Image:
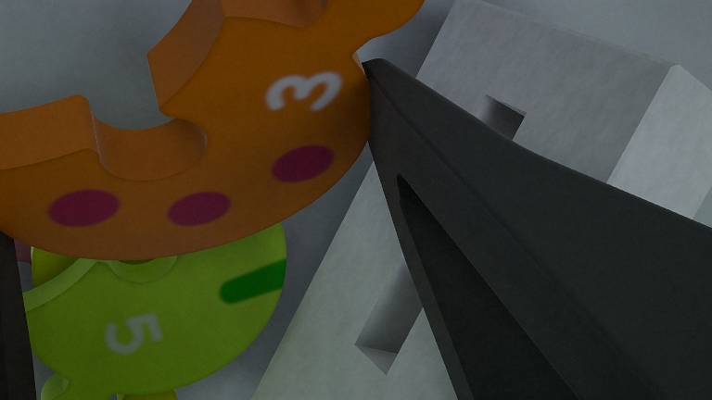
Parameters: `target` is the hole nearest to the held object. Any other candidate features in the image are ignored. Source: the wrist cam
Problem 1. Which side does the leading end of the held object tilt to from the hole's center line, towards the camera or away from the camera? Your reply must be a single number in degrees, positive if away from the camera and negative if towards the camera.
11

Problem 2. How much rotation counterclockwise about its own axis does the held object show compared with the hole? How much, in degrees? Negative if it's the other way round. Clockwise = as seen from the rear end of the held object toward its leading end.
-32

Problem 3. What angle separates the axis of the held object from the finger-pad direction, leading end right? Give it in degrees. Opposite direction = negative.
36

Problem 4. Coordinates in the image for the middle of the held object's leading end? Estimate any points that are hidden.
(300, 184)

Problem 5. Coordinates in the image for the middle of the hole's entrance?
(436, 234)

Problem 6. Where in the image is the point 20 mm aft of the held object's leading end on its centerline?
(203, 144)

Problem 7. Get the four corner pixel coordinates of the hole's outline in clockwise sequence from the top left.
(486, 94), (526, 112), (386, 375), (354, 344)

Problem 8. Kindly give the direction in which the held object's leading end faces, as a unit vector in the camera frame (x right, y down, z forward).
[0.57, 0.24, 0.79]

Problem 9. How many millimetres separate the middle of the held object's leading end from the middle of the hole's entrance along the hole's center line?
31 mm

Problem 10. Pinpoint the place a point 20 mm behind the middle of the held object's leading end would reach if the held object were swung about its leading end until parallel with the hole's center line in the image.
(185, 142)

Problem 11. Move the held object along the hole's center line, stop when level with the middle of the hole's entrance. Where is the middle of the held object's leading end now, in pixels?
(436, 234)

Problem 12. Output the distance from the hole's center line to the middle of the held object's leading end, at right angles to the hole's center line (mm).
0
